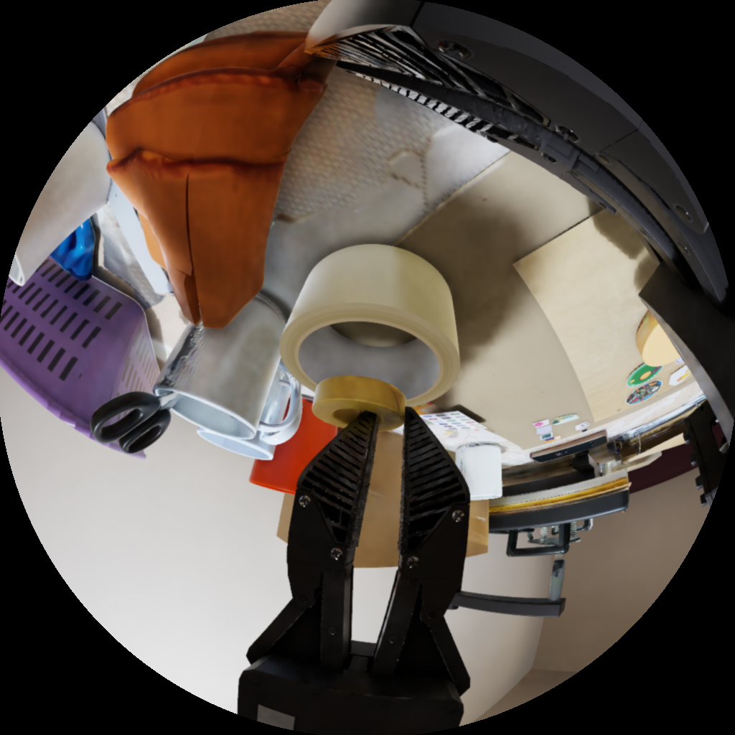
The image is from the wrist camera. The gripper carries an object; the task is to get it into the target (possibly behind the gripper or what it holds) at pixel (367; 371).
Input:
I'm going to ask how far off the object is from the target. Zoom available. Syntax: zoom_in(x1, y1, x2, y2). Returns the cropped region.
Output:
zoom_in(220, 210, 500, 490)
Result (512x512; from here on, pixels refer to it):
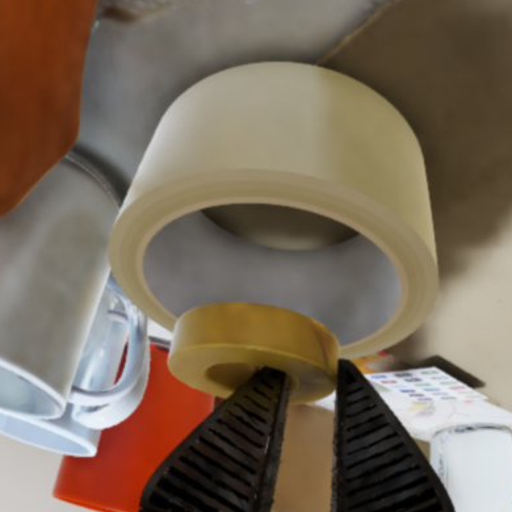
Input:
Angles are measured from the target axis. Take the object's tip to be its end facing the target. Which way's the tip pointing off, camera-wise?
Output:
Toward the camera.
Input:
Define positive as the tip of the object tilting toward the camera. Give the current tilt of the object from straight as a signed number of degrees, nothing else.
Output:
3
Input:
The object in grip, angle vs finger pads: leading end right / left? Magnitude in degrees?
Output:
0 degrees
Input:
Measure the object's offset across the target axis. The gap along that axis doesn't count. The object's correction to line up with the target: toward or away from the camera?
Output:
Toward
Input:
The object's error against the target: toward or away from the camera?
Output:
Away
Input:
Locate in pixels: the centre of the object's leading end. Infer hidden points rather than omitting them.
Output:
[256, 341]
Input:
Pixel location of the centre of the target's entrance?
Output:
[269, 294]
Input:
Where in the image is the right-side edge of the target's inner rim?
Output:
[395, 312]
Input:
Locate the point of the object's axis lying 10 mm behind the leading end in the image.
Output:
[252, 374]
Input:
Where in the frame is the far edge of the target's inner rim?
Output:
[260, 349]
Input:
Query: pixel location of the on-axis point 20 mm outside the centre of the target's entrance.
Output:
[260, 356]
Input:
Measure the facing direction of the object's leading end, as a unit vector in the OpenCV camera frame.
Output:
[0.12, -0.86, 0.50]
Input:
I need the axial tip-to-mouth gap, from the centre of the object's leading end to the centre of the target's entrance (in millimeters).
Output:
14 mm
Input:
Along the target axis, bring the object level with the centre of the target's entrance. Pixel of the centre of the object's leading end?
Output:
[263, 300]
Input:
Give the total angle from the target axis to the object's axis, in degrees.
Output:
3 degrees
